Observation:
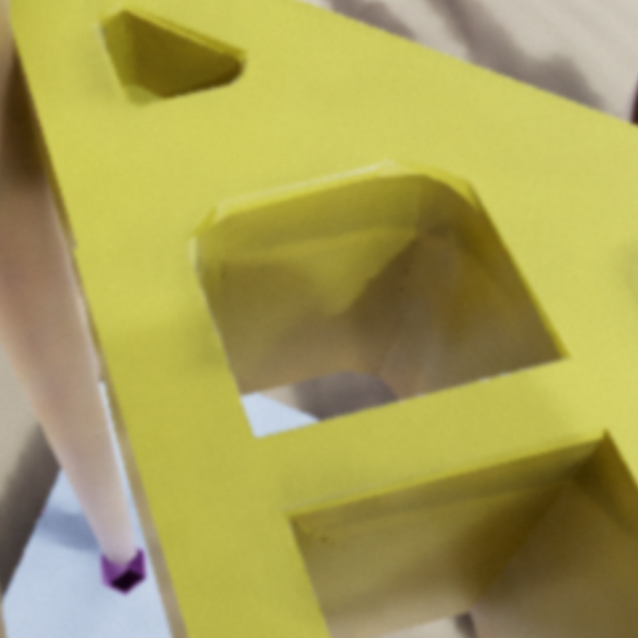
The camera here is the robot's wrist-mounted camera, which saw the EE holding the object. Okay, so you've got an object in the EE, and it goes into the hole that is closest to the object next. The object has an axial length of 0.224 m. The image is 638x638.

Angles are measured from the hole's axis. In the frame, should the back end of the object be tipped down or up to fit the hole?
up
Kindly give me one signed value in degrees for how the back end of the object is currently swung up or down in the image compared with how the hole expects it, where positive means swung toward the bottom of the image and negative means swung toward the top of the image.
+4°
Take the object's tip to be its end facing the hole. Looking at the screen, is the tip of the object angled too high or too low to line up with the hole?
Too high
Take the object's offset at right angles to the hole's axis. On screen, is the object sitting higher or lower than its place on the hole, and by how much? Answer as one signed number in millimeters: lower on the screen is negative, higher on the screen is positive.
+2 mm
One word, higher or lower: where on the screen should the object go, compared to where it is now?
lower
